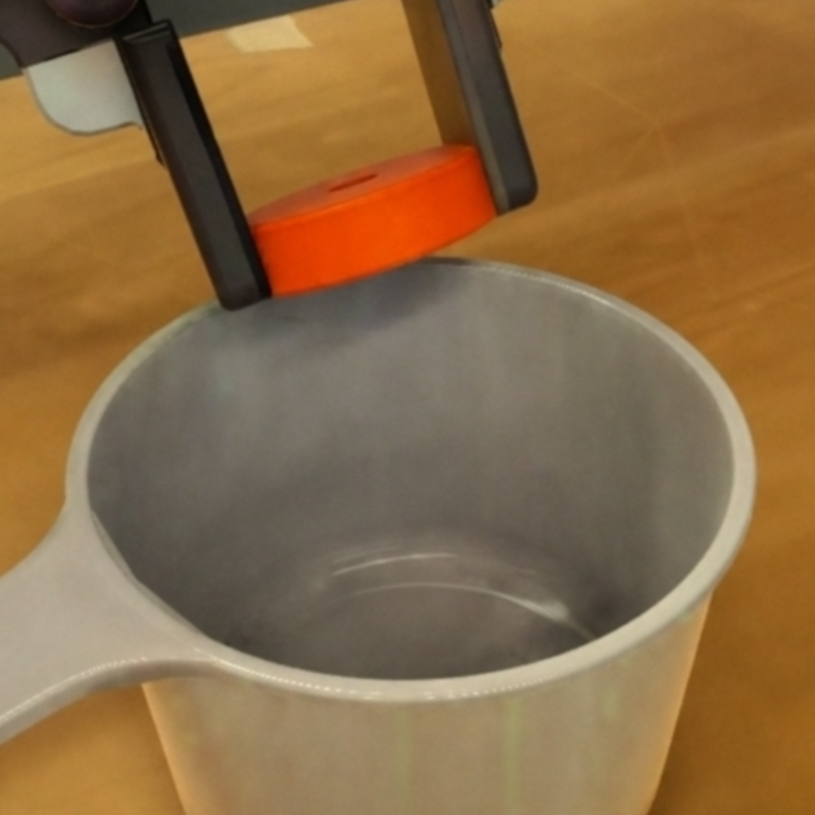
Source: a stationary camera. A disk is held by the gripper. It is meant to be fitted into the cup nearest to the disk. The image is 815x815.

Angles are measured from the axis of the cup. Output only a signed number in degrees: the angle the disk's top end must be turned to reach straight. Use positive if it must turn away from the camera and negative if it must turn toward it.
-22
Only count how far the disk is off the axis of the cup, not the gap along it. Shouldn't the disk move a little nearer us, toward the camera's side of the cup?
Yes
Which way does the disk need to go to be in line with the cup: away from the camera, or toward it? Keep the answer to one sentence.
It needs to go toward the camera.
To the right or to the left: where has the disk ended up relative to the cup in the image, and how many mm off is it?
To the left, 3.9 mm
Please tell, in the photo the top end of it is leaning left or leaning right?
left
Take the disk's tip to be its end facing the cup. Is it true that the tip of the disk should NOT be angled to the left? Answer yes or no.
no
